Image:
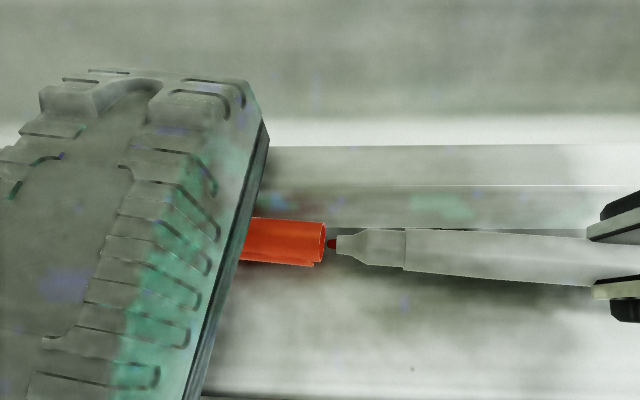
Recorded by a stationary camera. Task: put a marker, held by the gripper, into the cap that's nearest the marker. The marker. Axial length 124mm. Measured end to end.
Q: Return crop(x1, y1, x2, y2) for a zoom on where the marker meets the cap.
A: crop(290, 190, 390, 290)
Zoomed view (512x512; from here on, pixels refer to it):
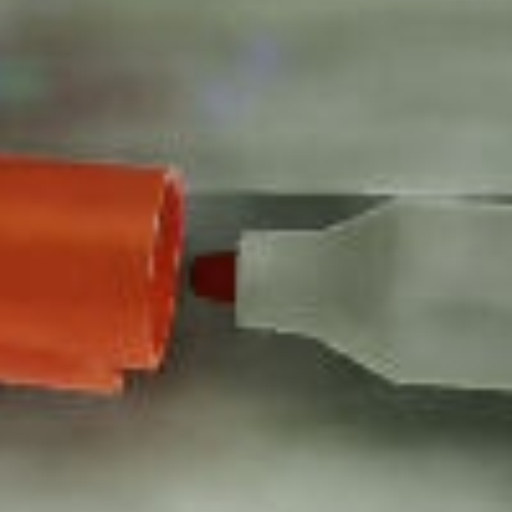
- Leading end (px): (188, 274)
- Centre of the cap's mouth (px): (164, 266)
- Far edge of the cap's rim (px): (175, 268)
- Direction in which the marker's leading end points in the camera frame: [-0.99, -0.06, 0.15]
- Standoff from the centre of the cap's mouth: 2 mm
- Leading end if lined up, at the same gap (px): (192, 269)
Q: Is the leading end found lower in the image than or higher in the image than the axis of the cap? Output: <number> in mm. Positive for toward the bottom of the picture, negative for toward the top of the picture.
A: 0
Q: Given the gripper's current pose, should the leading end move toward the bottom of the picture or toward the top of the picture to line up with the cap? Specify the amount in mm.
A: 0 mm
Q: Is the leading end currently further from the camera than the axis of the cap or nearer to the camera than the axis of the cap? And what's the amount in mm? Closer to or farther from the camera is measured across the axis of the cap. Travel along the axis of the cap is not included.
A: Can't tell exactly from this view: probably between 6 mm nearer and 7 mm further. I'd look again from closer, or from another side.
